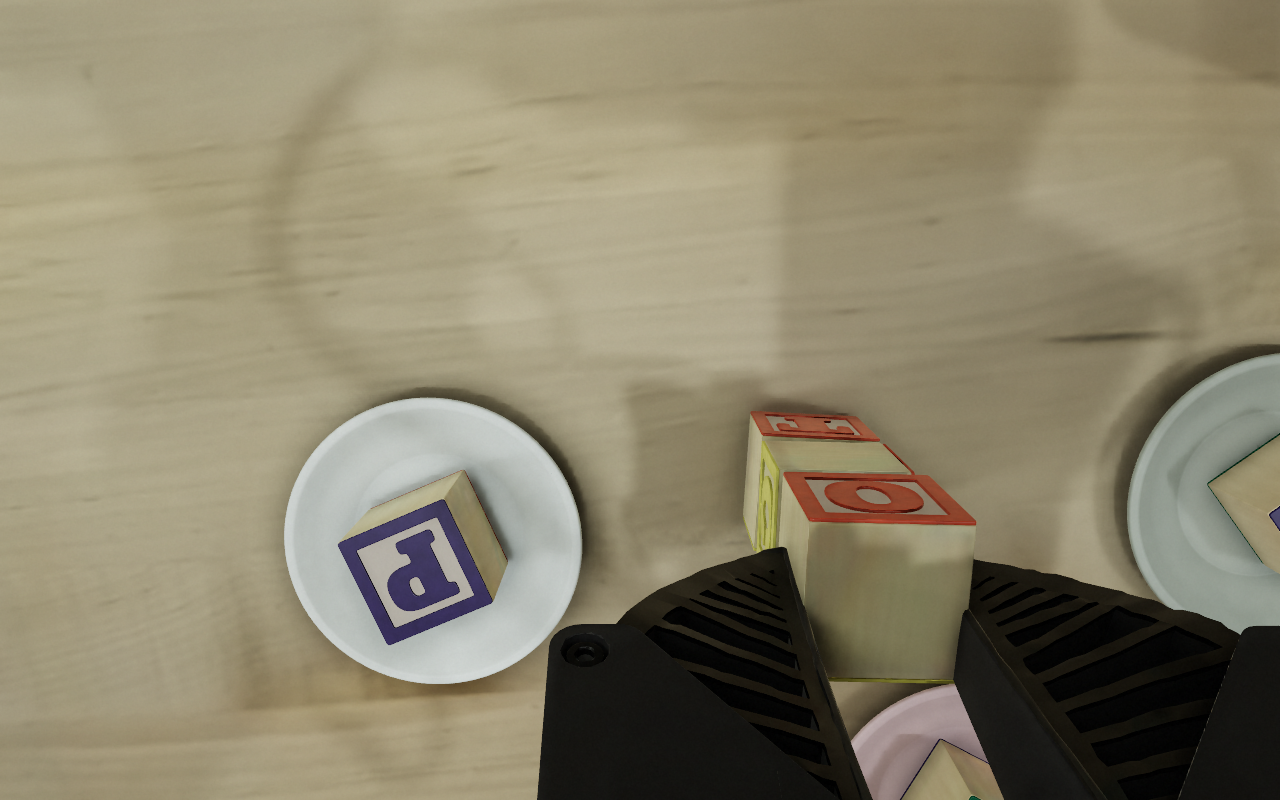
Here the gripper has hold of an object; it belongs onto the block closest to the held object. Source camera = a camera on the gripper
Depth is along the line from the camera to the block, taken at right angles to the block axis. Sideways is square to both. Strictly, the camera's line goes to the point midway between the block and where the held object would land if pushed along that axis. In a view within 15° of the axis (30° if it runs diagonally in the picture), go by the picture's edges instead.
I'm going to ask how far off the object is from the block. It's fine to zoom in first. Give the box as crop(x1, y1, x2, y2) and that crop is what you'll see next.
crop(670, 410, 960, 700)
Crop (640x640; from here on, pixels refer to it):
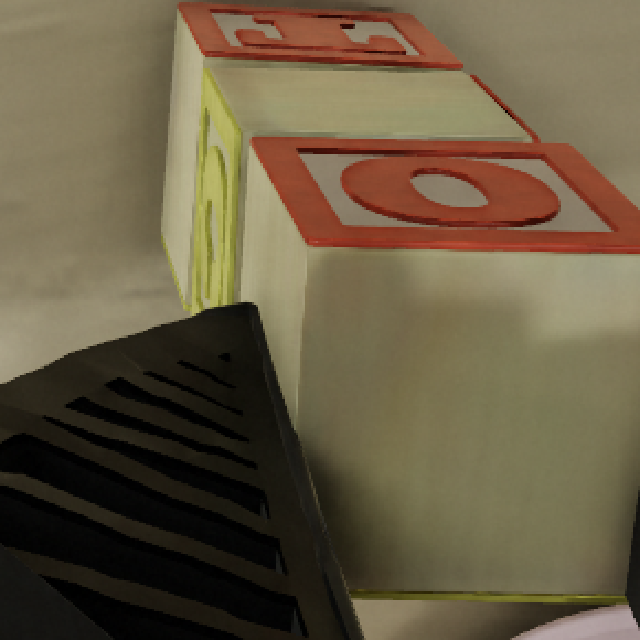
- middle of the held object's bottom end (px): (398, 298)
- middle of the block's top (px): (380, 274)
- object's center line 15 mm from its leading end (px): (436, 359)
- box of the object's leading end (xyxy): [229, 135, 570, 456]
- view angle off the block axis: 20.5°
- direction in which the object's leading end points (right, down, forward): [-0.02, -0.21, 0.98]
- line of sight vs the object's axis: 23.4°
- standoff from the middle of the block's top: 19.1 mm
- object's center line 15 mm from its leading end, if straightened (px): (432, 354)
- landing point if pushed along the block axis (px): (360, 237)
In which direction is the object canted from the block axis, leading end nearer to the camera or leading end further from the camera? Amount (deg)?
2.2° nearer
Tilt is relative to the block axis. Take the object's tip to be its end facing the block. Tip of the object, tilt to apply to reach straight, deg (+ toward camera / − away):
-2.2°
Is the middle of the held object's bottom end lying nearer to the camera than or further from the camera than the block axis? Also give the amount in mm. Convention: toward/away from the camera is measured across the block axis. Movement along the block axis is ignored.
4.4 mm nearer
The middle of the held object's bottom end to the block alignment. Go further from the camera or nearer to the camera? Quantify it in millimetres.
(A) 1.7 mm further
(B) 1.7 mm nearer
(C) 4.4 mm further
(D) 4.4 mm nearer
C
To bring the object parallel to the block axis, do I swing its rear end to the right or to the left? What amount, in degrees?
0.3° left
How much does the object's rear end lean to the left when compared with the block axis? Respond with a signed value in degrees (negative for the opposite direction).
-0.3
